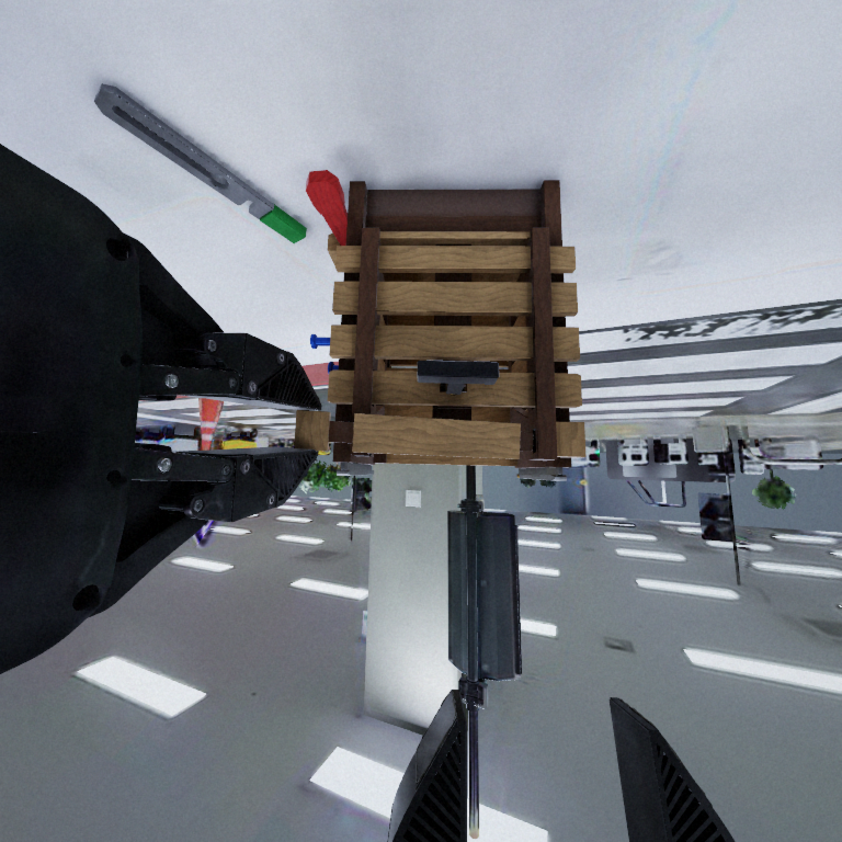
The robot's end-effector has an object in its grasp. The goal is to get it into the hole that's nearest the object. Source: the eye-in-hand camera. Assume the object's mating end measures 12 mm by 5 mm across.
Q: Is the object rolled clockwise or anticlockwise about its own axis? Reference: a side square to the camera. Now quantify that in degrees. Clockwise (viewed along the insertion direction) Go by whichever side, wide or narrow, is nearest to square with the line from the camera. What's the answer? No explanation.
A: 0 degrees
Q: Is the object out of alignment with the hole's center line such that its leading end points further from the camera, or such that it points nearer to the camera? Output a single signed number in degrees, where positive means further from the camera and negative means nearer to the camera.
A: 12
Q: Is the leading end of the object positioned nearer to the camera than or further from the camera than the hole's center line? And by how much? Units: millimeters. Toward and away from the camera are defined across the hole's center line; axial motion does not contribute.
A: Hard to tell from this view: probably between 8.0 mm nearer and 3.0 mm further. A closer look or another angle would help.
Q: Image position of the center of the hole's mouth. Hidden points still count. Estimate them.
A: (534,441)
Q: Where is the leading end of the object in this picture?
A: (532,441)
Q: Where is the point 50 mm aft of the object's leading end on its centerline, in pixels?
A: (455,438)
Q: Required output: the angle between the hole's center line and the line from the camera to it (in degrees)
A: 74 degrees
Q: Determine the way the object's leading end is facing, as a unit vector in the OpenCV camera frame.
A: [0.98, 0.06, 0.18]
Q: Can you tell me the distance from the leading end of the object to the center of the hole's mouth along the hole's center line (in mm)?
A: 2.1 mm
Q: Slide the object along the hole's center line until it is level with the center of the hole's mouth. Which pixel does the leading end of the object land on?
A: (535,442)
